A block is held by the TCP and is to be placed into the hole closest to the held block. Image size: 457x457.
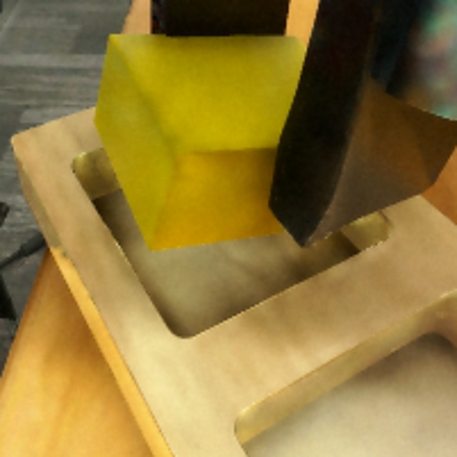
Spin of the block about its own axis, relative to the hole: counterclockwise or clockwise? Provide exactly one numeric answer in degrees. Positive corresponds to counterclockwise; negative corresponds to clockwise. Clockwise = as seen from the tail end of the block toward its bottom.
-8
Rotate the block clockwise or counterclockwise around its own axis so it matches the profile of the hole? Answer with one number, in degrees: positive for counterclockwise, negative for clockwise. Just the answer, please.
8
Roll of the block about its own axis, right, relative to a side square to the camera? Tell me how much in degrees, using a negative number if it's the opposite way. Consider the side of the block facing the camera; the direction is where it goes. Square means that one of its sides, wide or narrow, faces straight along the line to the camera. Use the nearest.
36
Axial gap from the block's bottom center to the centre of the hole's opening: 0.69 cm
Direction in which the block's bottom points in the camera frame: [-0.19, 0.78, 0.60]
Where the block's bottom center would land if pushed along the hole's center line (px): (216, 202)
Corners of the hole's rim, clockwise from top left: (66, 163), (251, 92), (402, 230), (177, 346)
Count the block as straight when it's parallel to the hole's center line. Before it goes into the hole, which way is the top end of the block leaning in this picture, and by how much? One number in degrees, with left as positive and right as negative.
-13°
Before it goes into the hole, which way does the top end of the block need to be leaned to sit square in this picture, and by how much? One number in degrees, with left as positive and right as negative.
13°
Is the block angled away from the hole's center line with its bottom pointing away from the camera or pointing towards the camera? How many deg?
8 degrees towards
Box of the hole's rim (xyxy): [66, 92, 402, 346]
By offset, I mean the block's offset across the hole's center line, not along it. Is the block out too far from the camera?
No
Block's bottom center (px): (217, 171)
